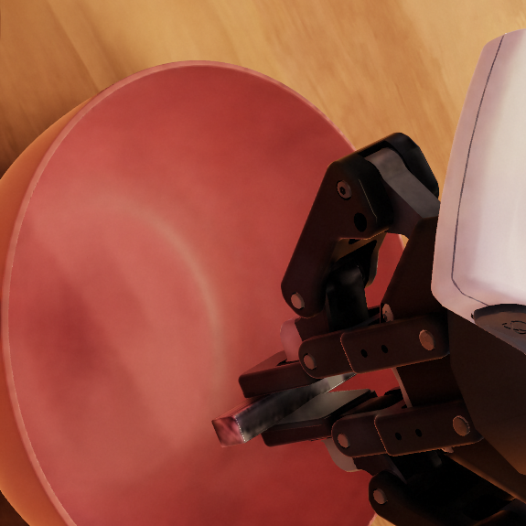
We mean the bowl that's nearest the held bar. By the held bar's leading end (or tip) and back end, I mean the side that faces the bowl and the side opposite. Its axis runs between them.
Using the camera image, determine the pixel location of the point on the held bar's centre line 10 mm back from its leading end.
(298, 393)

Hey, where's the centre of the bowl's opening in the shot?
(231, 332)

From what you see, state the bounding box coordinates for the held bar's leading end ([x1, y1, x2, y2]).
[209, 349, 340, 448]

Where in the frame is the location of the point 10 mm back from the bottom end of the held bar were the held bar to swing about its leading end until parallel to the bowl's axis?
(298, 395)

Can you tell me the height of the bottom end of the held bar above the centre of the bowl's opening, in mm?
3.2 mm

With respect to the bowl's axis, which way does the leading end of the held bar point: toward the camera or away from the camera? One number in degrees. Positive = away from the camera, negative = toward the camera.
+1

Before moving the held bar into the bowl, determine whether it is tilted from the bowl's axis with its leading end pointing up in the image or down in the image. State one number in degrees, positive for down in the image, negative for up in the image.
+4

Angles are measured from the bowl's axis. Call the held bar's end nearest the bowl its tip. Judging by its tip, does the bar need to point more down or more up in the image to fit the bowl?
up

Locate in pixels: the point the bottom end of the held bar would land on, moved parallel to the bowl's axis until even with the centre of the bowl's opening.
(270, 397)

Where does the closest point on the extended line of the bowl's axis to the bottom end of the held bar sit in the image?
(238, 331)

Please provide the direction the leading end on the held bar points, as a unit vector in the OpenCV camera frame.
[-0.67, 0.18, 0.72]

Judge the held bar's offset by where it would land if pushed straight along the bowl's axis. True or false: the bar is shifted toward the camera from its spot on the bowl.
False

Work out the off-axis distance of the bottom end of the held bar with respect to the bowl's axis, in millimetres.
25.3 mm
